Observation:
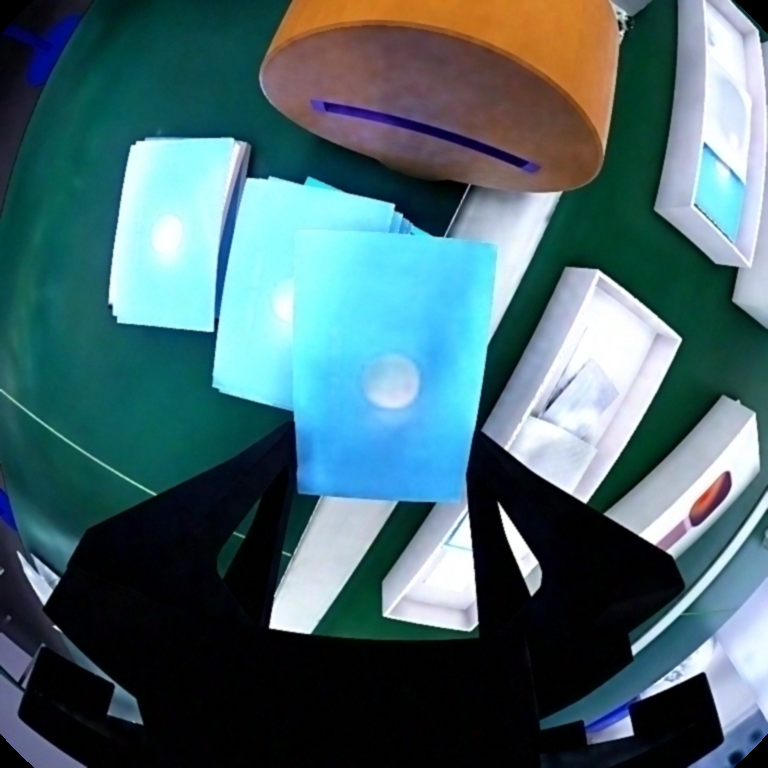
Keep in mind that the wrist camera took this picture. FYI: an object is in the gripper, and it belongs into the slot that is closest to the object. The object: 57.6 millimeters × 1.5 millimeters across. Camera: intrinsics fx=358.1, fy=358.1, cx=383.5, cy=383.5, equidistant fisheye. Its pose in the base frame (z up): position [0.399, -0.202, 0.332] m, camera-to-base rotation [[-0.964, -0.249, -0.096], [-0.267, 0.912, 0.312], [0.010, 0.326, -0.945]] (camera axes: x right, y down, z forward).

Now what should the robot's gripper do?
Tilt the object's tail end 12° to the left, pivoting on its leading end. Shift the object 4.5 mm away from the viewer. Then guide it straight in.

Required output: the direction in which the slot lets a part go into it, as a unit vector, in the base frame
[0.00, -1.00, 0.00]

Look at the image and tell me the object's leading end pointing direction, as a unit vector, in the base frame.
[0.21, -0.98, -0.02]

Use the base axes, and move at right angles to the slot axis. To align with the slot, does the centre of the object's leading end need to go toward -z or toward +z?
-z

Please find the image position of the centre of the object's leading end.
(397, 233)

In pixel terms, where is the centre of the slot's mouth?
(427, 129)

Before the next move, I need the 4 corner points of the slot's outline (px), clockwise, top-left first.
(322, 101), (529, 162), (520, 168), (326, 111)

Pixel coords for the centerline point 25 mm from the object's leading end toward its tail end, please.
(392, 320)

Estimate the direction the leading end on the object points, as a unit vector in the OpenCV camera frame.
[0.06, -0.95, -0.31]

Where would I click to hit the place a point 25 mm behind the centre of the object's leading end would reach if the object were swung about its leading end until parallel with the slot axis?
(374, 317)

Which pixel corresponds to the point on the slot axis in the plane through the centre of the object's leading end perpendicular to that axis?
(396, 234)
